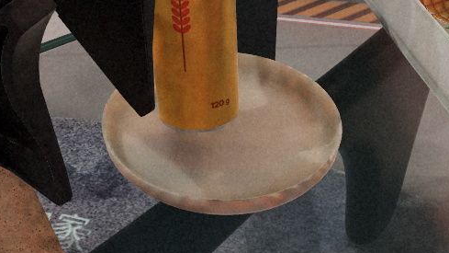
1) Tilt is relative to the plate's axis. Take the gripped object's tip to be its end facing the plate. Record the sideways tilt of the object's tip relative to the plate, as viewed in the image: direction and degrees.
Right, 2°
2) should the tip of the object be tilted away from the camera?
yes
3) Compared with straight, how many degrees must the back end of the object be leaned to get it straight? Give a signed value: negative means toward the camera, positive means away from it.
-10°
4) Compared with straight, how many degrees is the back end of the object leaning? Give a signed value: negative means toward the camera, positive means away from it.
+10°
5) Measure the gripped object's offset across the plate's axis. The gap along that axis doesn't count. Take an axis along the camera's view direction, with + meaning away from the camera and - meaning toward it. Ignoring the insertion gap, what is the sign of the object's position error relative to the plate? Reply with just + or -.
-
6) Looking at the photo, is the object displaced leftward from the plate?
Yes
